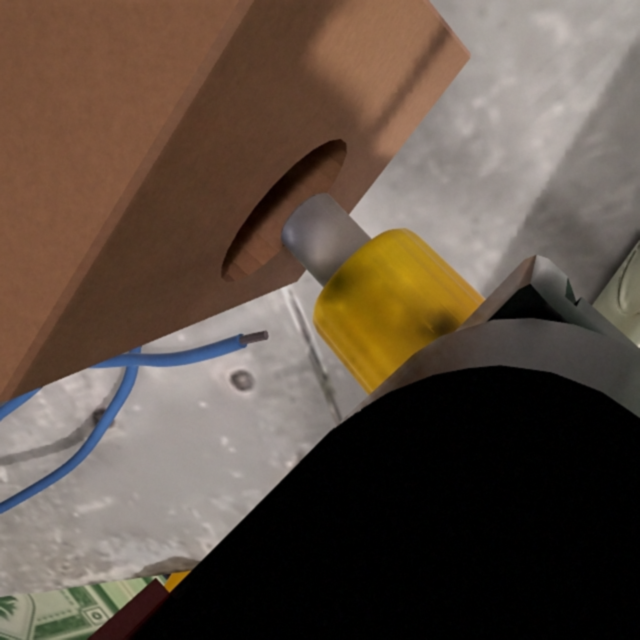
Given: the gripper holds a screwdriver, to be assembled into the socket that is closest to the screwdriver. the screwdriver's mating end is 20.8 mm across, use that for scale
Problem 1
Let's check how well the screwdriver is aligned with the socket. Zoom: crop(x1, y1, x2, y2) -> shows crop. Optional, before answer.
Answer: crop(120, 80, 460, 420)
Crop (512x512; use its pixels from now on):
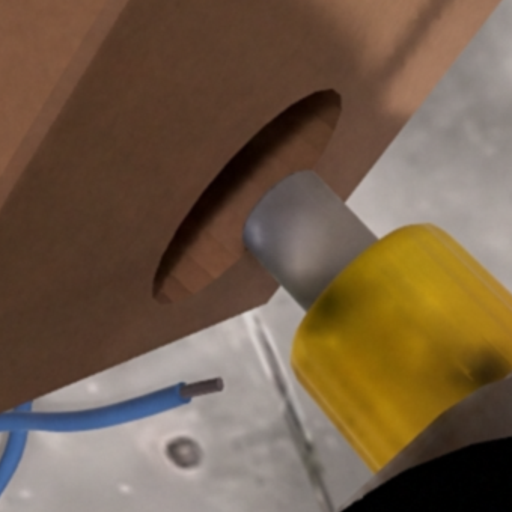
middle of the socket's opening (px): (249, 201)
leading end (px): (275, 204)
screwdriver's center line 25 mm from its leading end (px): (446, 385)
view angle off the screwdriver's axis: 68°
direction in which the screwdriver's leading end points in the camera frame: [-0.65, -0.72, 0.25]
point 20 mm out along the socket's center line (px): (402, 336)
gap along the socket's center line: 1 mm
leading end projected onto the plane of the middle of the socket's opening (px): (264, 195)
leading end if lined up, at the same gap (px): (260, 211)
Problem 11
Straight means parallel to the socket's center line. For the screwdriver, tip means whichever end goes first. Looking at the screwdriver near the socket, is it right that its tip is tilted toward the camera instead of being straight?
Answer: No
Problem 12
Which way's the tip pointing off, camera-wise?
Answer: Away from the camera.
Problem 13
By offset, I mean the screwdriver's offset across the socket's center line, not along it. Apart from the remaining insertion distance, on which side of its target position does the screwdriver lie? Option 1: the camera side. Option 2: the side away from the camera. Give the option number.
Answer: 2
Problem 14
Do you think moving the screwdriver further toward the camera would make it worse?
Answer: No
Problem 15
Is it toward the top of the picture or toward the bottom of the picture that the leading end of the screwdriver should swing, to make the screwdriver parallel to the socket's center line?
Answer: down
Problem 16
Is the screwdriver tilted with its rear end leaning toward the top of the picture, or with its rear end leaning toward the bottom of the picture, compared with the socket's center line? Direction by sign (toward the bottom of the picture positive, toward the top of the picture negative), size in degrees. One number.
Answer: 5
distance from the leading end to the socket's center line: 3 mm
